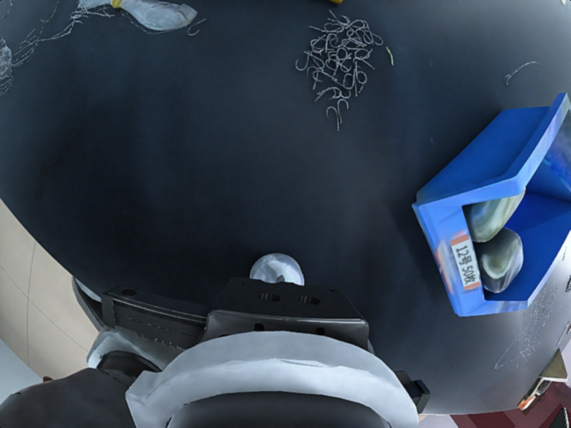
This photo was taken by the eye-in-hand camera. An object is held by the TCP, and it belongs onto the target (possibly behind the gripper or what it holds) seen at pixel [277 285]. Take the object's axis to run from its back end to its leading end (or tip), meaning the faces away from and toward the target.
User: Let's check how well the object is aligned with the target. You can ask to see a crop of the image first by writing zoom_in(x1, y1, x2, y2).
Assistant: zoom_in(220, 210, 320, 310)
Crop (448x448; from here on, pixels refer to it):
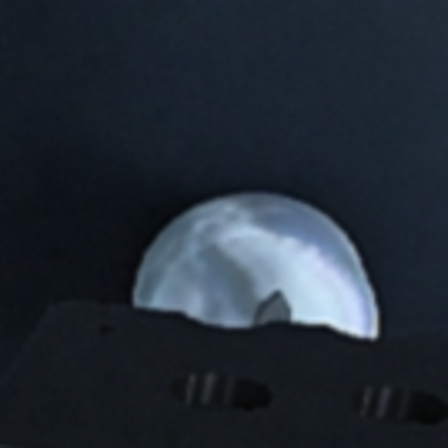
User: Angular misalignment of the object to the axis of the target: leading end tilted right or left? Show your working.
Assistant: Leading end at [263, 346]
10 mm back along its center line: [261, 383]
If it were straight, that would be at [270, 382]
The difference has a component of 9.2 px left
At about 7.52 px/mm, that's 9.2 / 7.52 = 1.2 mm
Its back end leans asin(1.2 / 10) = 7° that way, so its leading end points right
Final answer: right
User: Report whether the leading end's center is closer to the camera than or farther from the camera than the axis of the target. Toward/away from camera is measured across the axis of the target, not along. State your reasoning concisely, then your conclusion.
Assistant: Leading end at [263, 346], target at [257, 336]
Gap along the axis ≈ 7.6 mm
Pushed straight on, it lands at [258, 321]
Its miss has a component of 14.8 px closer to the camera
Scale that way ≈ 5.85 px/mm
Offset = 14.8 / 5.85 = 2.5 mm
Final answer: closer
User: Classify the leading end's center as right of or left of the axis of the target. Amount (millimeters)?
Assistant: 0.6 mm right
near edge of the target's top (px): [237, 229]
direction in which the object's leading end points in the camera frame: [0.01, -0.21, 0.98]
